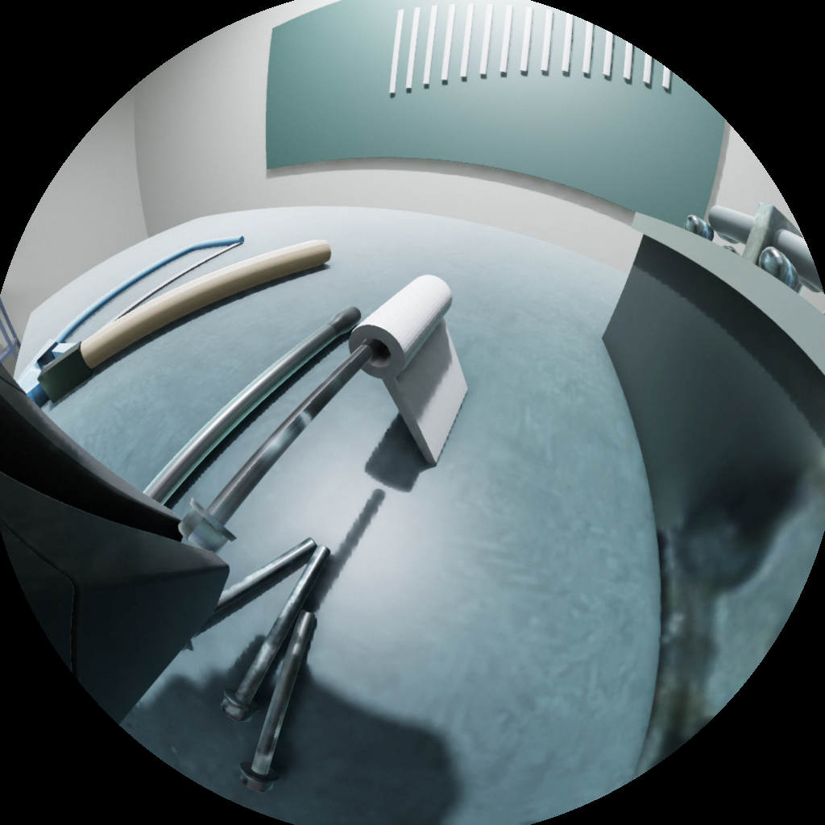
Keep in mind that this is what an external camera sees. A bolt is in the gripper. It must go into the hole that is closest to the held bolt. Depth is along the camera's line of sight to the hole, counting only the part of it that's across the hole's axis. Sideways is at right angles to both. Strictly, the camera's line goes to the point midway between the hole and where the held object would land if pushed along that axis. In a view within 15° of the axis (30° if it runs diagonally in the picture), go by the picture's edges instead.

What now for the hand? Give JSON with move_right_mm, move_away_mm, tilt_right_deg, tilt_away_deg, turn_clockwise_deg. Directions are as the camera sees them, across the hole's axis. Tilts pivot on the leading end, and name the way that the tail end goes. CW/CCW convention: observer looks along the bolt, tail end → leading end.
{"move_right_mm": 2.1, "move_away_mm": 2.4, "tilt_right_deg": 1, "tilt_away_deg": -1, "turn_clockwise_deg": 0}
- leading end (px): (367, 350)
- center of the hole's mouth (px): (375, 353)
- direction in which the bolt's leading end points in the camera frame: [0.41, -0.64, 0.65]
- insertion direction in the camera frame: [0.38, -0.65, 0.66]
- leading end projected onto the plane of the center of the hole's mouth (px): (374, 343)
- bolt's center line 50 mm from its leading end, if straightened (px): (234, 504)
